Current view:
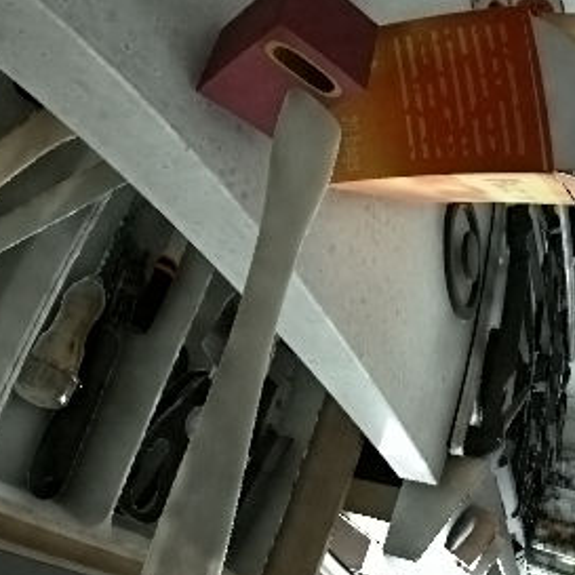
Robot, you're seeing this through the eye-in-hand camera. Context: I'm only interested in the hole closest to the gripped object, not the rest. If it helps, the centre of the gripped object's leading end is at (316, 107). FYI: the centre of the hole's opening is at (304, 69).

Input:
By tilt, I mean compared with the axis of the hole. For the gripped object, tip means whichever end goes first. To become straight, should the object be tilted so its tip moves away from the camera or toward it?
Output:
It should be tilted so its tip moves toward the camera.
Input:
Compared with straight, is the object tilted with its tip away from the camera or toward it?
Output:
It's tilted with its tip away from the camera.
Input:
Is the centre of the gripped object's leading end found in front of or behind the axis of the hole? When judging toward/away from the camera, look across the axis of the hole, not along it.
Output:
behind
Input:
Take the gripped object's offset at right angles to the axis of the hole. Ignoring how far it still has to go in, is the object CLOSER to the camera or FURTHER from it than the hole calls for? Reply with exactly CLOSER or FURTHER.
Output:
FURTHER
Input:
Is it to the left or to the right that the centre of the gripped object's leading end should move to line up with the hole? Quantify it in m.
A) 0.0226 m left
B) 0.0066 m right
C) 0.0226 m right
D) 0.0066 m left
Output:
D
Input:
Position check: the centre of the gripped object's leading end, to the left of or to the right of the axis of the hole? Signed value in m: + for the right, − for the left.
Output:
0.0066
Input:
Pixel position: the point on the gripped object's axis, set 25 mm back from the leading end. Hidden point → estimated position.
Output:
(304, 151)
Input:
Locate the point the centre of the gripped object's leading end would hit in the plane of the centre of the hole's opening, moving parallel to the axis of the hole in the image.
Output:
(320, 89)
